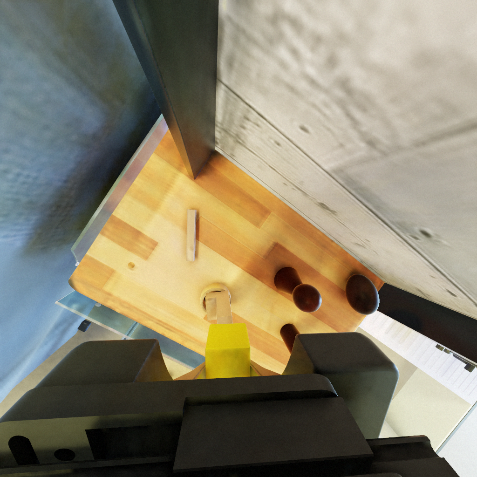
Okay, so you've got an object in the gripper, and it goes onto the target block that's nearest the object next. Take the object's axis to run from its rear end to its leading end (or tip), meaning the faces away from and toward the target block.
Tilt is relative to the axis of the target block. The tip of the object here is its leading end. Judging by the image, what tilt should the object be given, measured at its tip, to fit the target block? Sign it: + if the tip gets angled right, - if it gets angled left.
-4°

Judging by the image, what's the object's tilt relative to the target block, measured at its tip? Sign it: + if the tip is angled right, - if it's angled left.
4°

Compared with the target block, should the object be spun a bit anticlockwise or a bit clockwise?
anticlockwise

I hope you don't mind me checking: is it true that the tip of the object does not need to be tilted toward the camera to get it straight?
No

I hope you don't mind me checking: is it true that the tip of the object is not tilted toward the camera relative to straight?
Yes

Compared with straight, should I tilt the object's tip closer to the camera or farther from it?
Closer to the camera.
